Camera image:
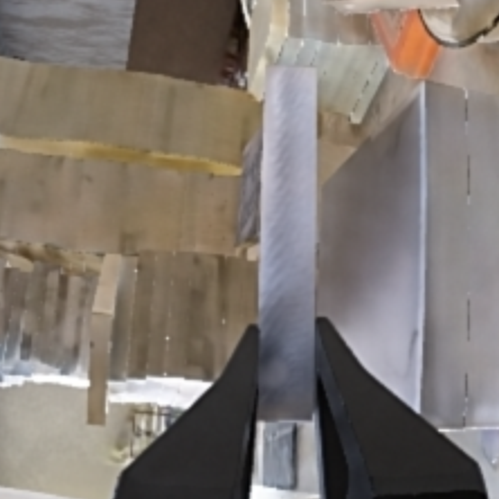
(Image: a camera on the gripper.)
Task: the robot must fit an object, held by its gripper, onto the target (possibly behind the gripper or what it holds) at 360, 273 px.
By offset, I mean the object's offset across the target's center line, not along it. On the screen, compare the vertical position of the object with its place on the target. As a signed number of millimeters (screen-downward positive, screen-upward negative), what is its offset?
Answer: -4.6 mm
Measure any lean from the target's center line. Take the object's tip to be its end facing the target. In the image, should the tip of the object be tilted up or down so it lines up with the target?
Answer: down
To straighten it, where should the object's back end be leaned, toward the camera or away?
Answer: It should be leaned toward the camera.
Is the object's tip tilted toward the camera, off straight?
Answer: Yes.
